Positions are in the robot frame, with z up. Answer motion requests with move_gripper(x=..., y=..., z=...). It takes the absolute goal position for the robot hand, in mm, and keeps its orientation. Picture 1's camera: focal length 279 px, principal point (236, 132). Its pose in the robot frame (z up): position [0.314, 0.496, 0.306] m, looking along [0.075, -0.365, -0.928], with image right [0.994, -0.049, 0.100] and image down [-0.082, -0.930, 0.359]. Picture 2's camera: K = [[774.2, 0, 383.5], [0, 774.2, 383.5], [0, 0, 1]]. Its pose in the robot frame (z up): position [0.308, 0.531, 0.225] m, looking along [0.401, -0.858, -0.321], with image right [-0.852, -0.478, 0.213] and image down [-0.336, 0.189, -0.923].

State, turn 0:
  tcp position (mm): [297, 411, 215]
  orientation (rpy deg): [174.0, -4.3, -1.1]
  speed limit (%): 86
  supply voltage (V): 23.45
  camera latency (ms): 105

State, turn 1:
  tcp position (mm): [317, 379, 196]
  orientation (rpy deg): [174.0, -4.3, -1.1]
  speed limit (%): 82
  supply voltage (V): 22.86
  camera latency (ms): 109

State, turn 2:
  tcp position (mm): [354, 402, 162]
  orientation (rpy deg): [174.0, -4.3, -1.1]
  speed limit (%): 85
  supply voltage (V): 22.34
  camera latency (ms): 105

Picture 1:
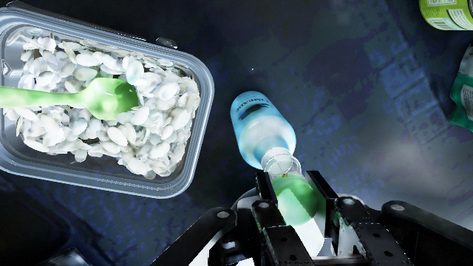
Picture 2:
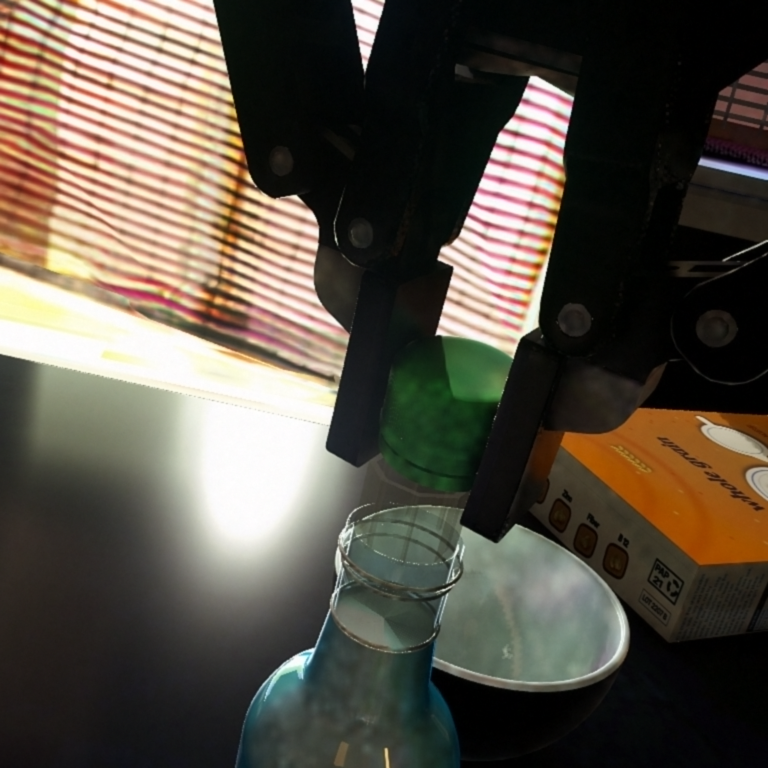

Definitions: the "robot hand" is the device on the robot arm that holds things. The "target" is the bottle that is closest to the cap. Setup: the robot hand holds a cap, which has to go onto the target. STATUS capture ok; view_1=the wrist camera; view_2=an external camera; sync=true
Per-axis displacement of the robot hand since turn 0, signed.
[57, -9, -53]
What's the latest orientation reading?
[174.0, -4.3, -1.1]
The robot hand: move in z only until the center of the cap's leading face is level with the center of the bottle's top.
move_gripper(x=354, y=402, z=156)
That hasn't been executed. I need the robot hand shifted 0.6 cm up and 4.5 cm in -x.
move_gripper(x=309, y=402, z=168)
